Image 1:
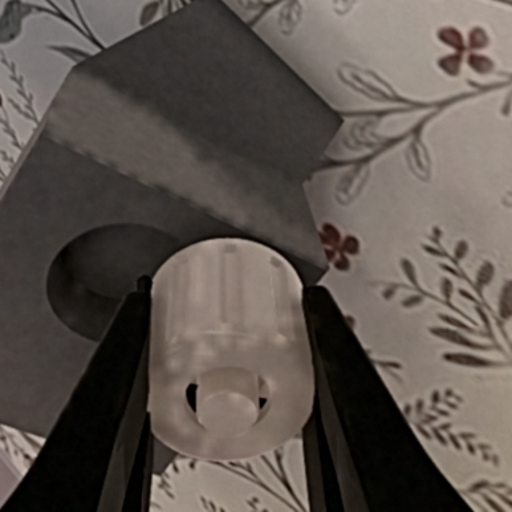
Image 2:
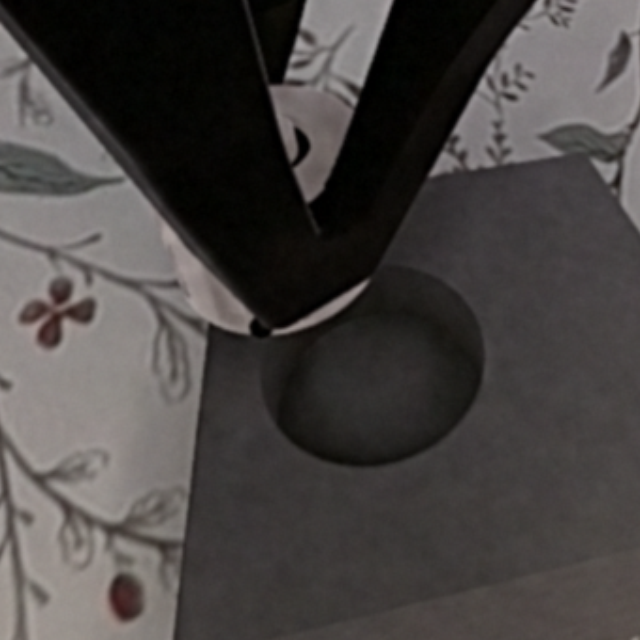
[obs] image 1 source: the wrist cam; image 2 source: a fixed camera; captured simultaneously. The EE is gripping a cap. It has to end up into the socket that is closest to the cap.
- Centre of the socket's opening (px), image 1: [125, 287]
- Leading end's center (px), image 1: [225, 303]
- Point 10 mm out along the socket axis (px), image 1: [119, 331]
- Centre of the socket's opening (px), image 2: [372, 350]
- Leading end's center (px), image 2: [283, 246]
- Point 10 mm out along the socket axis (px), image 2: [365, 301]
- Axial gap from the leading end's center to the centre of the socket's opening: 6 mm
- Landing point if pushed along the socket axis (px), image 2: [290, 274]
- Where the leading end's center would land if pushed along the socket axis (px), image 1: [223, 278]
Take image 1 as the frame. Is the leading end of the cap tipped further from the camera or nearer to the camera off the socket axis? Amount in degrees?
1° further
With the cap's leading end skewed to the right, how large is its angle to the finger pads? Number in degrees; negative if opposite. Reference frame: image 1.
-1
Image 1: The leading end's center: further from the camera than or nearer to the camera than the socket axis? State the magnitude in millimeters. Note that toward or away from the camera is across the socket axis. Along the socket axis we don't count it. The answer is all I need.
1 mm nearer
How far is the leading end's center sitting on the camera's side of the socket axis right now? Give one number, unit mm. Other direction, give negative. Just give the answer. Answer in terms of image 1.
1
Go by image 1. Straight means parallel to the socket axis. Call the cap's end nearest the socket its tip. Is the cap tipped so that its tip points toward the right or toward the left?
Its tip points toward the right.
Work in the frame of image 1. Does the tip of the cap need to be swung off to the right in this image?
No.
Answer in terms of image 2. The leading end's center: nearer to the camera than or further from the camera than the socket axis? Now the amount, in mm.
16 mm further
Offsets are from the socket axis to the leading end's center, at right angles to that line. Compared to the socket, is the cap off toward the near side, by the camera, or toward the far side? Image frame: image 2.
Toward the far side, 16 mm.
